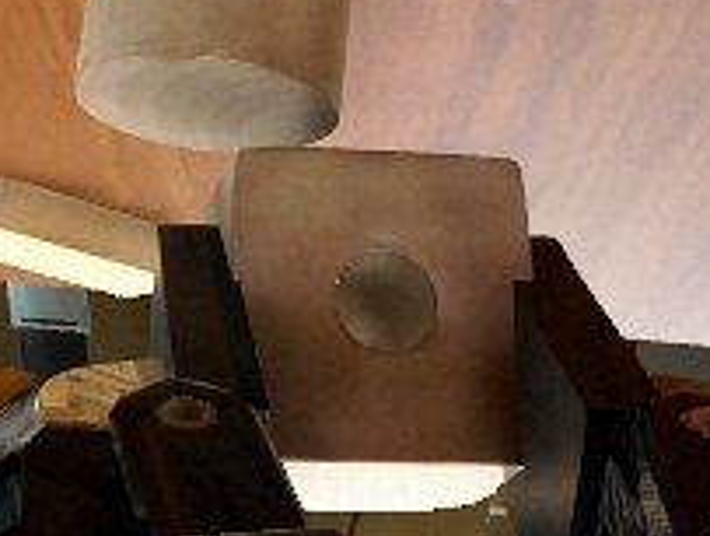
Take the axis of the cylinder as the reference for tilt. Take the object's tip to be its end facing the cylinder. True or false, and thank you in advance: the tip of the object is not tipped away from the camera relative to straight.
False
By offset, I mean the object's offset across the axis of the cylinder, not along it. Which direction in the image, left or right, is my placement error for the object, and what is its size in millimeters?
Right, 15.7 mm
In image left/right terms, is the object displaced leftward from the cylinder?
No
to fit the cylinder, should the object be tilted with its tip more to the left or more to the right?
right
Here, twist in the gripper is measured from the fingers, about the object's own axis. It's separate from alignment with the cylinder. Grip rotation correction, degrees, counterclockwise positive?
+3°
